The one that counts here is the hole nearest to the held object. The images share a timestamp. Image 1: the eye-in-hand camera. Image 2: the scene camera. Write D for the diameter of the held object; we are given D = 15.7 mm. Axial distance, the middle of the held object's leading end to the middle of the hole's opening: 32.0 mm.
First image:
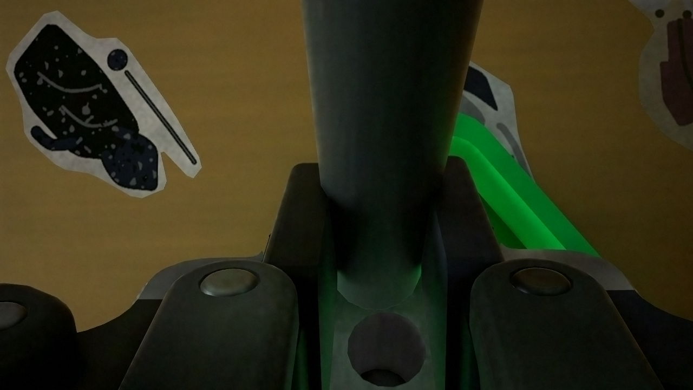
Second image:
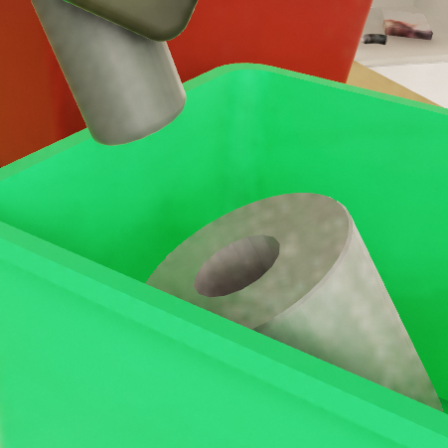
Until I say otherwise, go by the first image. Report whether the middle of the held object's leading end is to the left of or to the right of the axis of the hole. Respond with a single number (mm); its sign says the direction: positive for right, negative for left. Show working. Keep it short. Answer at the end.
Leading end at [375, 269], hole at [386, 348]
Gap along the axis ≈ 32.0 mm
Pushed straight in, it lands at [370, 339]
Its miss has a component of 17.2 px left
Scale that way ≈ 4.68 px/mm
Offset = 17.2 / 4.68 = 3.7 mm
Answer: -3.7
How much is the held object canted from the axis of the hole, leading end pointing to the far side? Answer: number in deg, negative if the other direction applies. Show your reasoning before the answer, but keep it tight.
Leading end at [375, 269]
50 mm back along its center line: [383, 119]
If it were straight, that would be at [389, 71]
The difference has a component of 45.5 px to the near side
At about 6.43 px/mm, that's 45.5 / 6.43 = 7.1 mm
Its back end leans asin(7.1 / 50) = 8° that way, so its leading end points to the far side
Answer: 8
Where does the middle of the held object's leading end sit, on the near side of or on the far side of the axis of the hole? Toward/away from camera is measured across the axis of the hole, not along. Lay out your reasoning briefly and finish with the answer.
The first image: leading end at [375, 269], hole at [386, 348]
The second image: leading end at [141, 125], hole at [236, 265]
Let g be the gap along the axis, d the offset away from the first image's camera, and s the offset to the right in the first image
s ≈ -3.7 mm
In the first image it looks 13.3 mm out along the axis: 0.37 g + 0.93 d + 0.03 s = 13.3
In the second image it looks 26.3 mm out along the axis: 0.88 g + 0.48 s = 26.3
Solving: g = 31.9 mm, d = 1.7 mm
Answer: far side
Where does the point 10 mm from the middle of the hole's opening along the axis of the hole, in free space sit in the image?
[389, 329]
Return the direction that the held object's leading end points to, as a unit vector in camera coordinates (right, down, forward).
[0.02, 0.44, 0.90]
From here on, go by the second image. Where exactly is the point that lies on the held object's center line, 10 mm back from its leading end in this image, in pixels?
[117, 64]
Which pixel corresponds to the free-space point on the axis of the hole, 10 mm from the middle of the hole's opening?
[210, 221]
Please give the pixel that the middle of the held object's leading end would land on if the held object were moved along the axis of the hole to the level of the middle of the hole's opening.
[233, 278]
